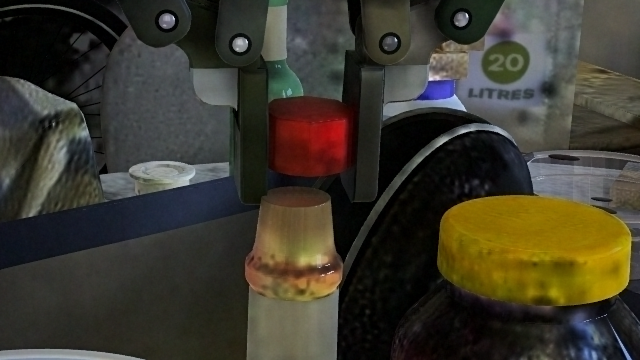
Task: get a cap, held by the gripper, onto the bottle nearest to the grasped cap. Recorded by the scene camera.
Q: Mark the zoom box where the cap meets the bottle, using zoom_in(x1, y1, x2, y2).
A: zoom_in(210, 60, 390, 240)
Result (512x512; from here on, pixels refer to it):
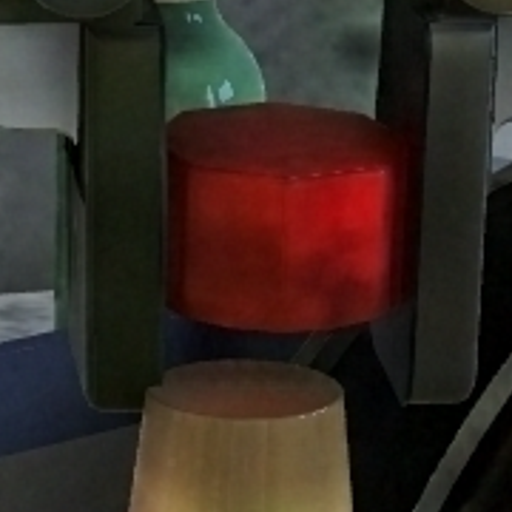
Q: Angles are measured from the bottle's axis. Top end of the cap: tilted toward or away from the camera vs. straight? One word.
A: toward
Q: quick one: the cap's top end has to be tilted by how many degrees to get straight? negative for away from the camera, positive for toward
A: -3.0°
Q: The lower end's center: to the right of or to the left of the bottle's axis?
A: Right
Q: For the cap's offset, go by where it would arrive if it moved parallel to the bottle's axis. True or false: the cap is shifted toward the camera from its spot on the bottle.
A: False
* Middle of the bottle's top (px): [245, 387]
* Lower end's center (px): [273, 287]
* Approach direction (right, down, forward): [-0.03, 0.96, 0.29]
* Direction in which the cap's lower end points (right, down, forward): [-0.04, 0.94, 0.34]
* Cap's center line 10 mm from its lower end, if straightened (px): [276, 184]
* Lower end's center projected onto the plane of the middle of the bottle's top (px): [271, 358]
